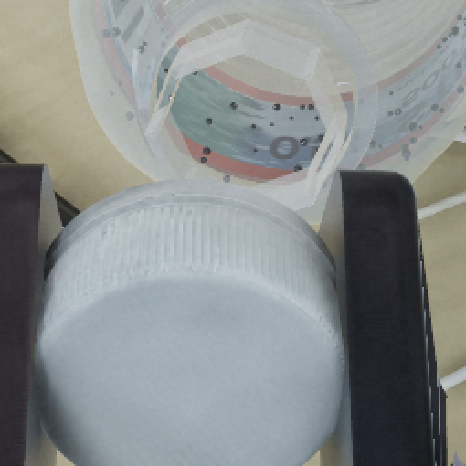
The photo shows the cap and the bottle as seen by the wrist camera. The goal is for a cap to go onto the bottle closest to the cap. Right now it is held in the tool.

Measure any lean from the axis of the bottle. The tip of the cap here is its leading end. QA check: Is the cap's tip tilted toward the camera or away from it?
The tip is tilted 4.4° toward the camera.
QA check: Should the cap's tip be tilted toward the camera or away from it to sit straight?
The tip should be tilted 4.4° away from the camera.
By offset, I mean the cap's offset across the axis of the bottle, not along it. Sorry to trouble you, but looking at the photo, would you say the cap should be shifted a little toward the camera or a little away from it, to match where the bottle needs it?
toward
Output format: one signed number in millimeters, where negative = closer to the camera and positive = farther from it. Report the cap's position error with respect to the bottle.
2.4
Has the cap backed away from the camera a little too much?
Yes
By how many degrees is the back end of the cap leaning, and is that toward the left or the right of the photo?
11.1°, toward the right.
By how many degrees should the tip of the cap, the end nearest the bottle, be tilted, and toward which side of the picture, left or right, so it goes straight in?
11.1° to the right
